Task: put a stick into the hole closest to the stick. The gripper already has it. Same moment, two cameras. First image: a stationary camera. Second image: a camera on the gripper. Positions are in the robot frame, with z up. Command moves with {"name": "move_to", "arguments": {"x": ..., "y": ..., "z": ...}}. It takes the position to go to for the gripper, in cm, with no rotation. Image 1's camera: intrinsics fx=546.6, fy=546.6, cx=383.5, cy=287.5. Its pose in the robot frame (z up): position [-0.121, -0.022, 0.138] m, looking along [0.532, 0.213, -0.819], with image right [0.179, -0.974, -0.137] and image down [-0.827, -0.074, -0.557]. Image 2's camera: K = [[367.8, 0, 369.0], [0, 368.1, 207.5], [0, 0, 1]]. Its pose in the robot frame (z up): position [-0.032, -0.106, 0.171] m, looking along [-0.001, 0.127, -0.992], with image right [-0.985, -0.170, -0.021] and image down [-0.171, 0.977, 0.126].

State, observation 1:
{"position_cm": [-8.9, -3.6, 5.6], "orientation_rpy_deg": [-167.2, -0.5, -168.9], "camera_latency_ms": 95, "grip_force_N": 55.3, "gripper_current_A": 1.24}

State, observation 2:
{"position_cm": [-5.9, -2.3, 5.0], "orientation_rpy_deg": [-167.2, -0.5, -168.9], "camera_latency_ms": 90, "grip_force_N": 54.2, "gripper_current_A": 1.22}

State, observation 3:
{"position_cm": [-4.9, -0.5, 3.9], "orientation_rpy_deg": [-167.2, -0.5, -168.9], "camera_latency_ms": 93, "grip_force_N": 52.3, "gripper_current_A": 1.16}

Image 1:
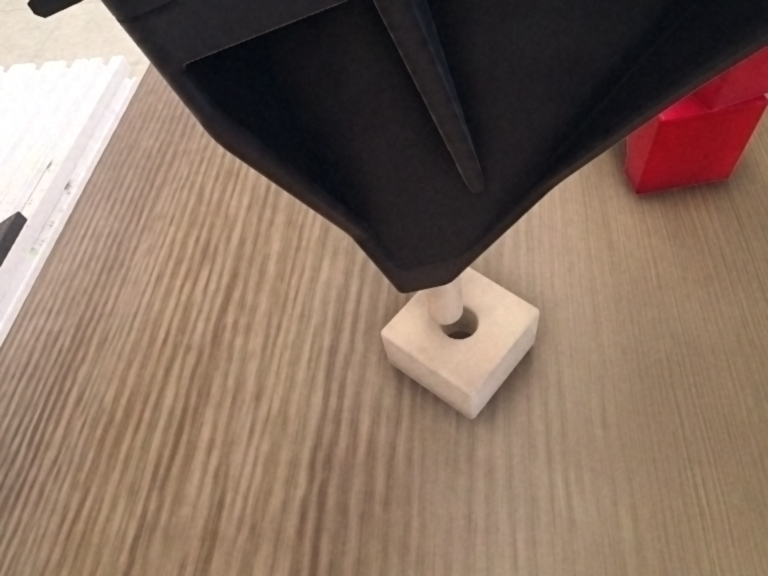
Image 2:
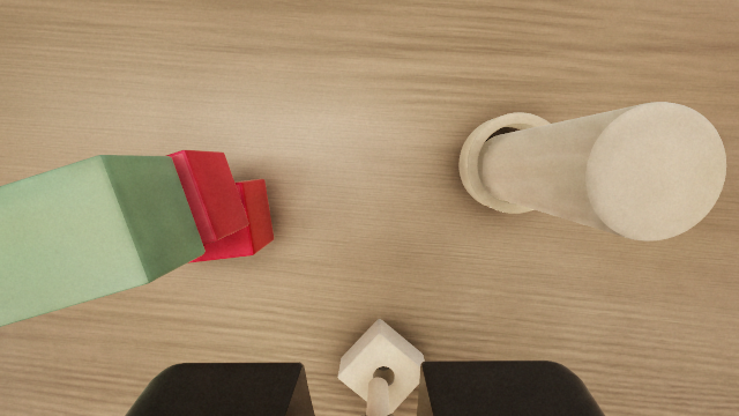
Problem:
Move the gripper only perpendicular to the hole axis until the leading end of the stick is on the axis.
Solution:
{"name": "move_to", "arguments": {"x": -5.1, "y": -0.9, "z": 3.9}}
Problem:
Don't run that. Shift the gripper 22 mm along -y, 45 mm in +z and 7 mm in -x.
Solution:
{"name": "move_to", "arguments": {"x": -5.6, "y": -2.7, "z": 8.4}}
